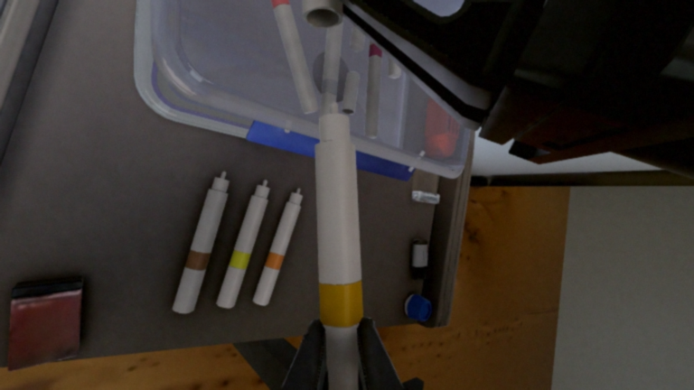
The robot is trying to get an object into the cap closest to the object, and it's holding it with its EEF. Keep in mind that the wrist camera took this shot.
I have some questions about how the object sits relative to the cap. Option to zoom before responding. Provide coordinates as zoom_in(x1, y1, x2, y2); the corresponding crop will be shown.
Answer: zoom_in(180, 0, 470, 290)
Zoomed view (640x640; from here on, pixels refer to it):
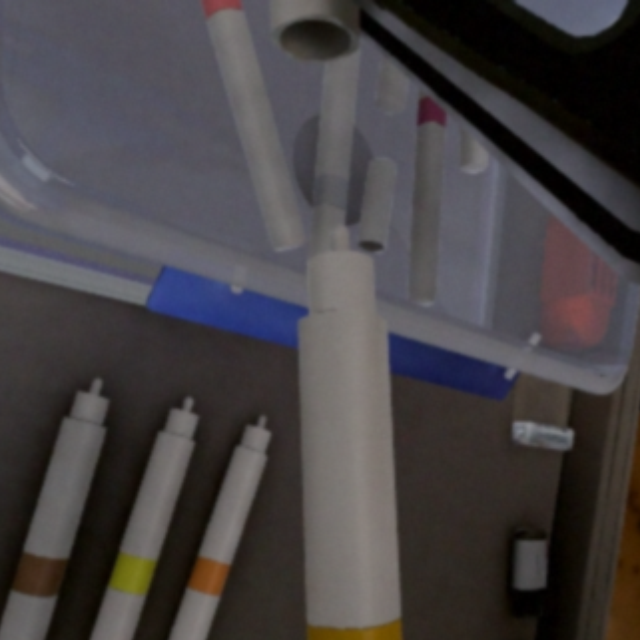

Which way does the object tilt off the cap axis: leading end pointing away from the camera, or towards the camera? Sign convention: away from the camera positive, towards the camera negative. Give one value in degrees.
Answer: +10

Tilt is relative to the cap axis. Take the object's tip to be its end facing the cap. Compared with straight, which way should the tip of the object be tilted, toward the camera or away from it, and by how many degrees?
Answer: Toward the camera, 10°

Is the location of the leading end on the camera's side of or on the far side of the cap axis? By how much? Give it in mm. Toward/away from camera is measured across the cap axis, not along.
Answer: camera's side, 1 mm

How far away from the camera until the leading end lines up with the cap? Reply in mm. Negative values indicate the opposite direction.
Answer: +1

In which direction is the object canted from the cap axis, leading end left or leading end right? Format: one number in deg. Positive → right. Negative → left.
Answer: -2

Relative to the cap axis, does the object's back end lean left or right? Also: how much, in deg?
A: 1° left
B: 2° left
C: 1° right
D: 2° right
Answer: D

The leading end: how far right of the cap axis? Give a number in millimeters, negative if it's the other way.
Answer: +3

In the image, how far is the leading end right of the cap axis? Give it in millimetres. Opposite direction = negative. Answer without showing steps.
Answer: +3

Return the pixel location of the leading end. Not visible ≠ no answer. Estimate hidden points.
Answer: (338, 225)

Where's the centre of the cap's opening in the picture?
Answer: (315, 40)

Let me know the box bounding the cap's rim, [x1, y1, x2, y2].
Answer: [279, 19, 351, 59]

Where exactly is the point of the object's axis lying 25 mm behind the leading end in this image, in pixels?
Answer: (345, 381)

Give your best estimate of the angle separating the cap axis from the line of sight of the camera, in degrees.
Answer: 61°

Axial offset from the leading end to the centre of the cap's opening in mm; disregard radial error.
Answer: 28 mm

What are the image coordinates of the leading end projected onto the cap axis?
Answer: (317, 225)
